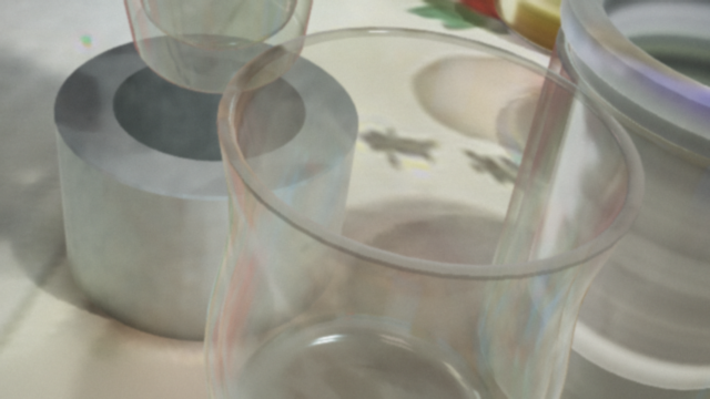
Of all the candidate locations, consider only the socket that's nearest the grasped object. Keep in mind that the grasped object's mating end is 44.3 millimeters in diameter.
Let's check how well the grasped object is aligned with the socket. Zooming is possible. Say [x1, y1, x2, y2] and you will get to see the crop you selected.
[30, 0, 380, 350]
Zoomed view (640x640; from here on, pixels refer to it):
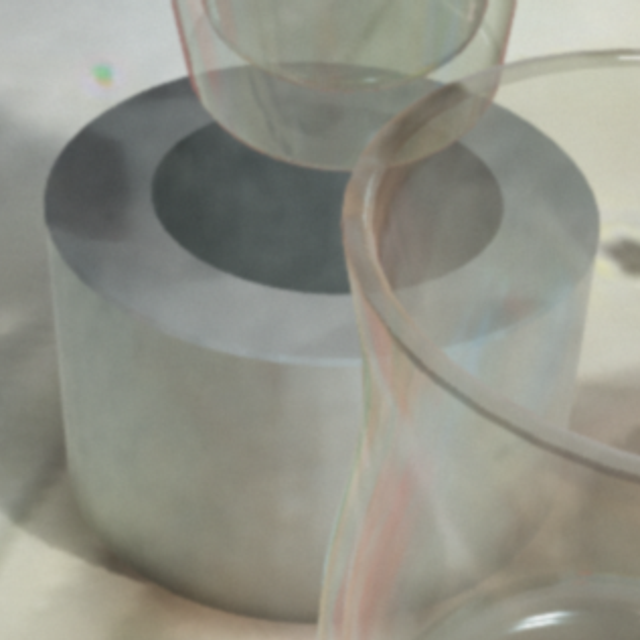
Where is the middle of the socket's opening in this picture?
[330, 191]
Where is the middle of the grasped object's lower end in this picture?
[346, 68]
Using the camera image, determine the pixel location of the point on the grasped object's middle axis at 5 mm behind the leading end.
[346, 36]
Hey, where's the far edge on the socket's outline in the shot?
[334, 104]
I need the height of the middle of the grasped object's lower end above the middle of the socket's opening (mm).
17
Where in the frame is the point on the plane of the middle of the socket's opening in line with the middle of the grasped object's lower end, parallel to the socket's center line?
[341, 184]
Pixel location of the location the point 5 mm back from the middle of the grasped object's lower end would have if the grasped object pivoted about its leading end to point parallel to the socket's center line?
[348, 31]
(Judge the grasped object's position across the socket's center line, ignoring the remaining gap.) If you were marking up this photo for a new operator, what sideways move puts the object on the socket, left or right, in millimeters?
Left, 1 mm
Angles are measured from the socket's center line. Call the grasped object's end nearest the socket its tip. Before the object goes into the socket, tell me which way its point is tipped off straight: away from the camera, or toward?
Away
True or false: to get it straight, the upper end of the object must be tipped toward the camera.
False
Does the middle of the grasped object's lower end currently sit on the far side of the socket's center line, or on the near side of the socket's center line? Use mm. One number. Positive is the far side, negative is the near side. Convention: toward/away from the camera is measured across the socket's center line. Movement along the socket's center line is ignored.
2
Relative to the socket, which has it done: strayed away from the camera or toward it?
away
